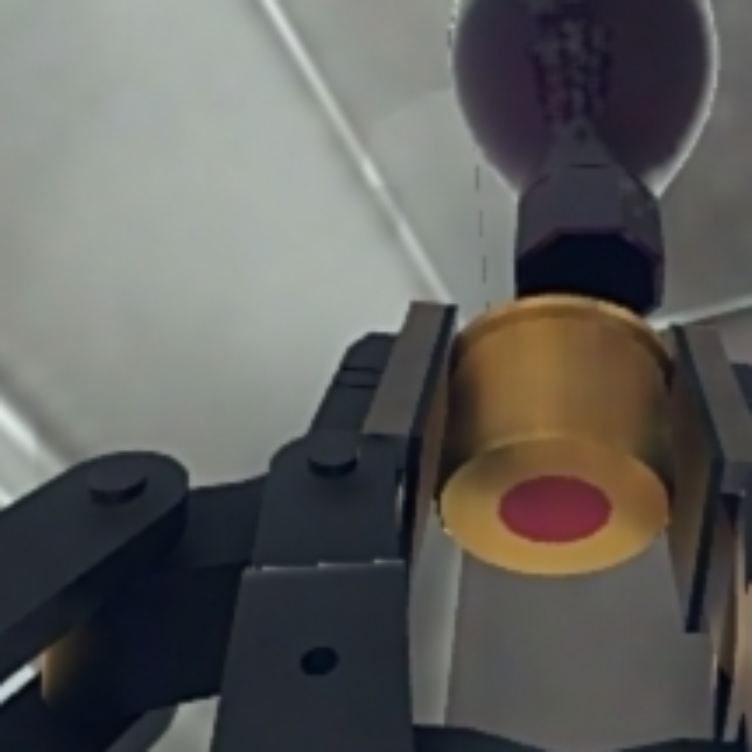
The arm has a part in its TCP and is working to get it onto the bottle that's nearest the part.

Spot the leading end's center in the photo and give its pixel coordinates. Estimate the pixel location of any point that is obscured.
(559, 379)

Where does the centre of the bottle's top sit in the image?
(589, 283)

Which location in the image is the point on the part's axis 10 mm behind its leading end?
(557, 440)

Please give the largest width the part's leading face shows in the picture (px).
234

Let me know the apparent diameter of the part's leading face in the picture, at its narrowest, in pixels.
157

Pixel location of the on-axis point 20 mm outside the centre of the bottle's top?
(591, 380)

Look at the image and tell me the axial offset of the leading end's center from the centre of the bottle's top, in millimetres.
22.3

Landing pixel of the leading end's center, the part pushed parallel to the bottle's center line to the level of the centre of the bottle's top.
(561, 270)

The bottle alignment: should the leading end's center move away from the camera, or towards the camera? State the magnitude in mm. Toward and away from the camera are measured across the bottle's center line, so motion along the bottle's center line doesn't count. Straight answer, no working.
2.9 mm away

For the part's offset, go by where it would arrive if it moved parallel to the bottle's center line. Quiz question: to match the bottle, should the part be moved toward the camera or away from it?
Away from it

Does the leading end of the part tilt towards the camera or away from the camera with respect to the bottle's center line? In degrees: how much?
2° towards

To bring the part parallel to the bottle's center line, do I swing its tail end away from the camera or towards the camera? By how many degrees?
2° towards
